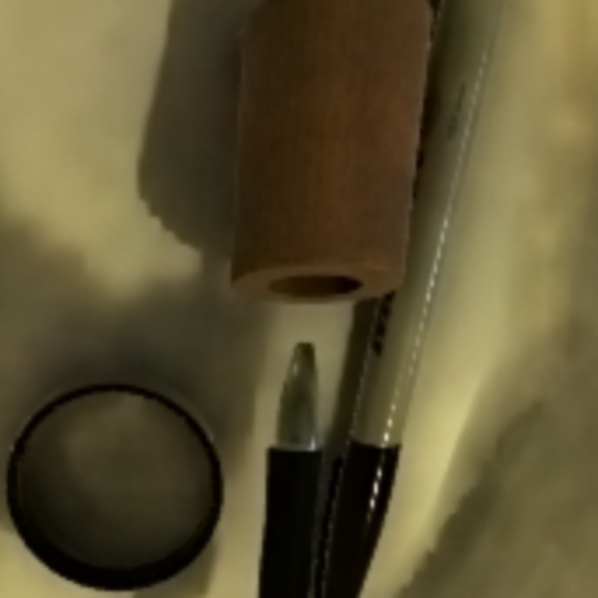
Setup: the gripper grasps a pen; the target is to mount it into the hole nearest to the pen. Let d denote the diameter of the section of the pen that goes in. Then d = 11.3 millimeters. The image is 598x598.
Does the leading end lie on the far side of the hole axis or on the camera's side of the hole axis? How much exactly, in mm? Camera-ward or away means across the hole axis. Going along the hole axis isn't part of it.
Hard to tell from this view: somewhere between 3 mm to the camera's side and 9 mm to the far side. I'd look again from closer, or from another side.

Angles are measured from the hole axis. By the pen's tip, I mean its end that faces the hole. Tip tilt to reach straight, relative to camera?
8° away from the camera.

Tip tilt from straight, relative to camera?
8° toward the camera.
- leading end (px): [304, 342]
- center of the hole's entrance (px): [314, 286]
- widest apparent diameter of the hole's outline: 96 px
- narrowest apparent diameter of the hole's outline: 22 px
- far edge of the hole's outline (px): [313, 296]
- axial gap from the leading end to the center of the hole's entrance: 9 mm
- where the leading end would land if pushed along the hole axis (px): [308, 289]
